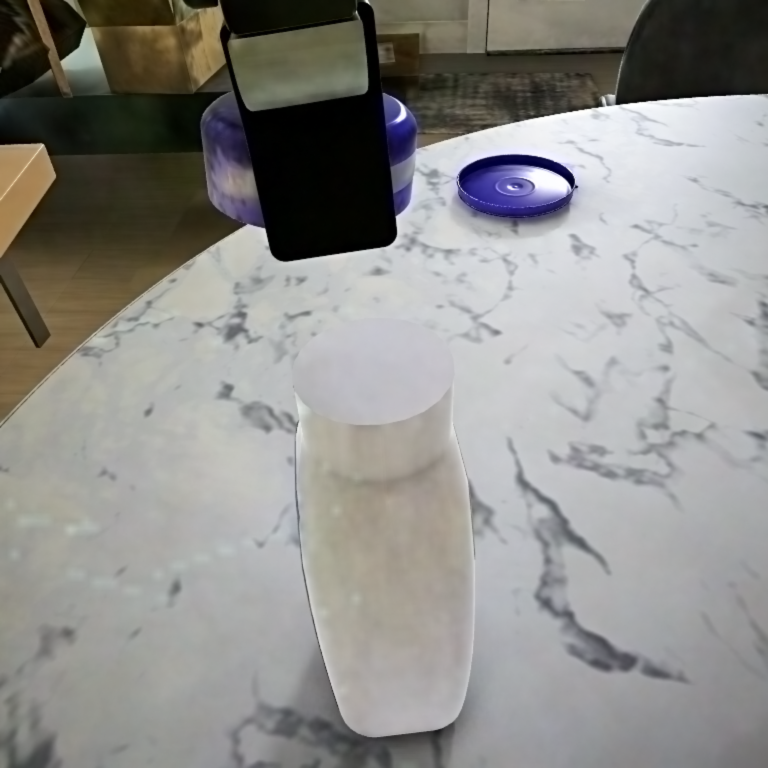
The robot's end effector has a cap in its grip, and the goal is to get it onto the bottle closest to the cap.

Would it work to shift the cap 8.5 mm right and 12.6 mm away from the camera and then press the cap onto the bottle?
No. That move goes the wrong way. Tilt the cap's tail end 6° left and 4° towards the camera, pivoting on its lower end. Move the cap 8.5 mm right and 12.6 mm towards the camera. Then slide it straight on.
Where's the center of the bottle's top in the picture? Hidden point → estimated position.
[372, 366]
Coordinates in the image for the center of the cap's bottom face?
[311, 191]
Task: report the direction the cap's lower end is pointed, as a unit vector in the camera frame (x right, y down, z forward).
[-0.05, 0.79, 0.62]
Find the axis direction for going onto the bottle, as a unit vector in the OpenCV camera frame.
[0.05, 0.73, 0.68]
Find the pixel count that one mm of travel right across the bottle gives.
4.5
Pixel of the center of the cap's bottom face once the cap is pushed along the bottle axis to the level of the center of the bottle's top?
[331, 335]
